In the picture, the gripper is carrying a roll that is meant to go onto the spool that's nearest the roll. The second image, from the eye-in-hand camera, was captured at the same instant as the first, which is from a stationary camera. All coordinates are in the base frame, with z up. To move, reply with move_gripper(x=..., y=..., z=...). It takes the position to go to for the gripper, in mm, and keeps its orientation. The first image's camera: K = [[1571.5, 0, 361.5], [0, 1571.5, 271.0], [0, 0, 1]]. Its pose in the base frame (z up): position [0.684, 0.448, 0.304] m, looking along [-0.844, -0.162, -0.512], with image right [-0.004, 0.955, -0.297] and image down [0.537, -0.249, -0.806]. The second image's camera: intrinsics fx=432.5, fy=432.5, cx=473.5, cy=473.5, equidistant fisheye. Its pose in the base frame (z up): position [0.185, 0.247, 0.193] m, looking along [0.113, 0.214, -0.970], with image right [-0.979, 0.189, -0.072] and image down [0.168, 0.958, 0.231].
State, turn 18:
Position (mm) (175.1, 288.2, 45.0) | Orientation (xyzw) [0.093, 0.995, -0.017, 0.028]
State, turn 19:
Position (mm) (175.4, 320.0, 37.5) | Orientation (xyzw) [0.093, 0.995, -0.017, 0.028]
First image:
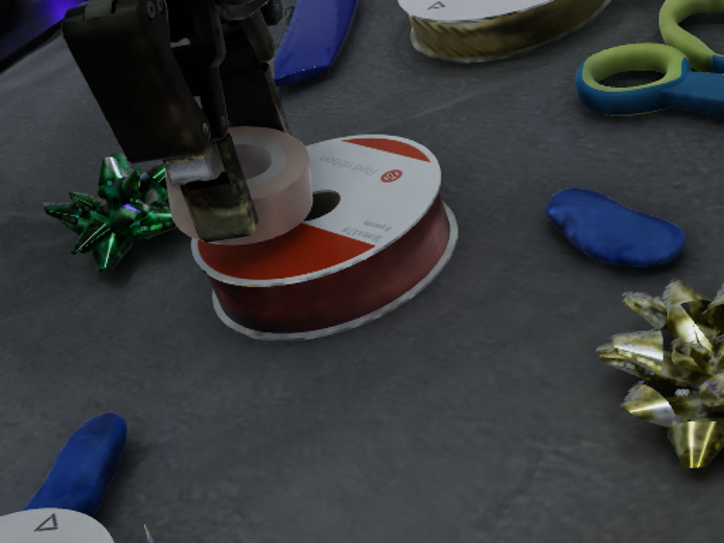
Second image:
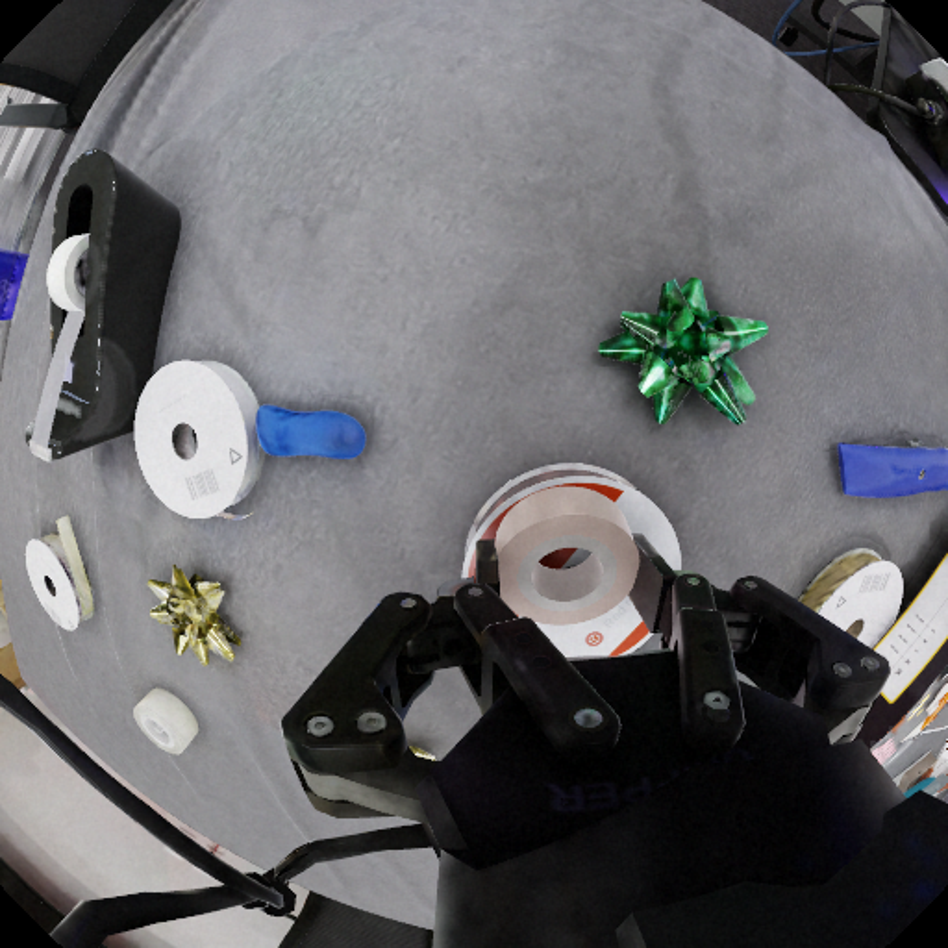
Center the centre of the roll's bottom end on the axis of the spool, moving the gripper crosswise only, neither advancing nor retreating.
move_gripper(x=171.8, y=345.3, z=37.5)
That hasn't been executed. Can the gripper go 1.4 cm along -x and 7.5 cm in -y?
move_gripper(x=161.4, y=245.0, z=37.5)
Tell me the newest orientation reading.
[0.093, 0.995, -0.017, 0.028]
